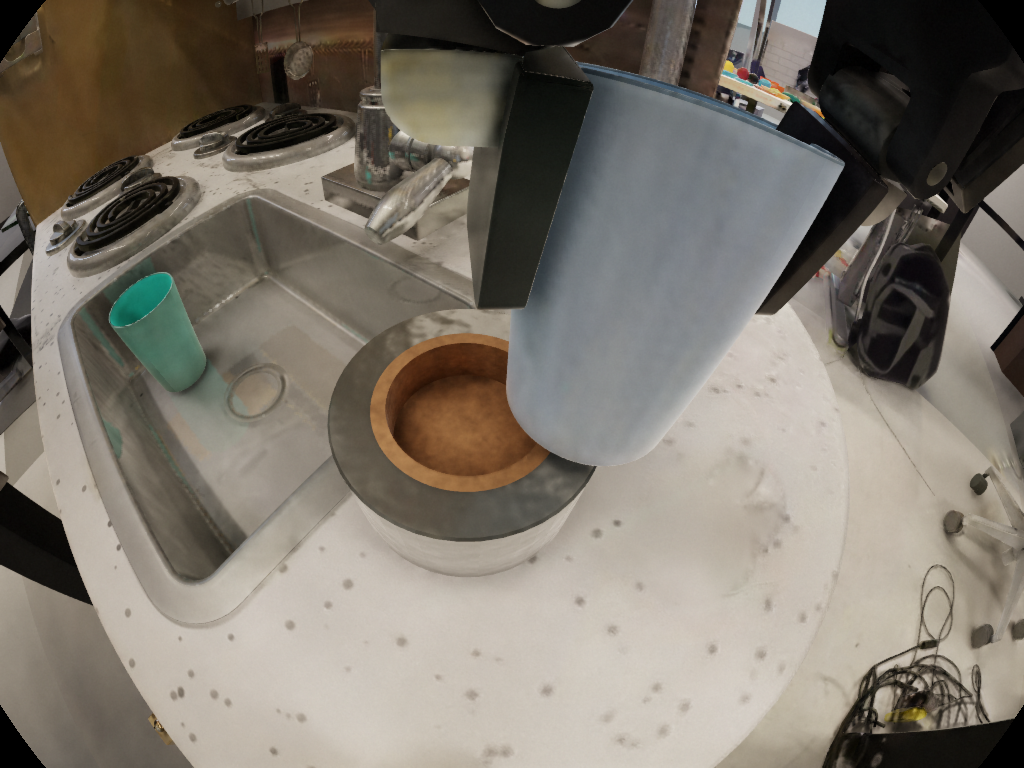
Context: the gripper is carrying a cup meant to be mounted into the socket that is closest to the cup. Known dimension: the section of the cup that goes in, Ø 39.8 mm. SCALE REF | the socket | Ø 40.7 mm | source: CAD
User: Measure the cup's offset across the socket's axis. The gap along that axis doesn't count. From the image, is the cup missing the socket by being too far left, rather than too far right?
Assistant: No
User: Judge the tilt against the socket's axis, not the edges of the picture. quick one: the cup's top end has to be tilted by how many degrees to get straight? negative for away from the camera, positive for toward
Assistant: +5°
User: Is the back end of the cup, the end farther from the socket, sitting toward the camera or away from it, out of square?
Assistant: Away from it
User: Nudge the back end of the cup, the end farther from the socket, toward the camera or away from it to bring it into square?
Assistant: Toward the camera
